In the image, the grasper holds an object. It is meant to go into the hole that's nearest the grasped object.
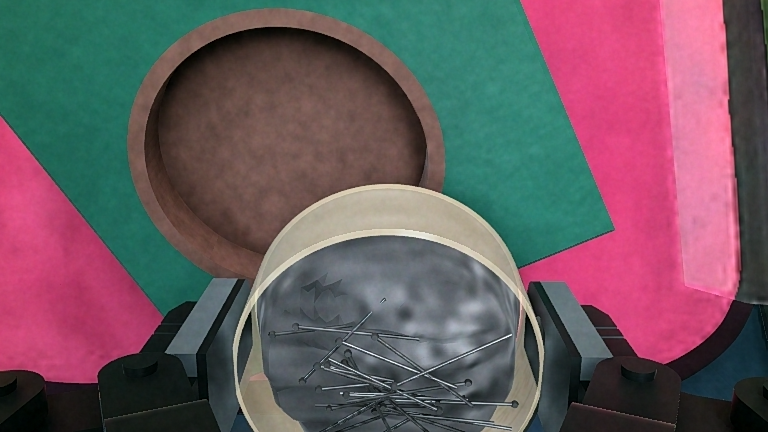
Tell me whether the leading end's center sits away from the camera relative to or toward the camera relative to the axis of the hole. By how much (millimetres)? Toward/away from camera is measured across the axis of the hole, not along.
away, 25 mm

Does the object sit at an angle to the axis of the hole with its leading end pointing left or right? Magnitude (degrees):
right, 1°

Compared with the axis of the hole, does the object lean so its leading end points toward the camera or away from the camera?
away

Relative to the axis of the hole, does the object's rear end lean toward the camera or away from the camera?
toward

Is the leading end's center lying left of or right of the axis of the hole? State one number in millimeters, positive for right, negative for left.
25

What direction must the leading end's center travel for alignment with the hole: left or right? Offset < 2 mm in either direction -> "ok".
left

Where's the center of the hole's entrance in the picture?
(287, 167)

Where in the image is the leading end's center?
(388, 309)

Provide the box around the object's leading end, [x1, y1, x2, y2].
[254, 183, 522, 420]

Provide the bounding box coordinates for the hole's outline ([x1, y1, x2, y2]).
[145, 26, 427, 284]

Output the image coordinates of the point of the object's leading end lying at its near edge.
(408, 184)

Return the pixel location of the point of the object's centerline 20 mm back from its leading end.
(388, 360)

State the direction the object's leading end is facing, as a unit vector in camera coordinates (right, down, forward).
[0.01, -0.36, 0.93]

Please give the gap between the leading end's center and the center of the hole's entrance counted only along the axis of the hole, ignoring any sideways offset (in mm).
12 mm

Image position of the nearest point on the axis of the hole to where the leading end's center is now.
(279, 193)

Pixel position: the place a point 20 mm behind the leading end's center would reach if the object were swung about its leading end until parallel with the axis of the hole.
(387, 371)

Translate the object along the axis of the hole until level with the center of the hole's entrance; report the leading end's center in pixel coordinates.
(388, 279)
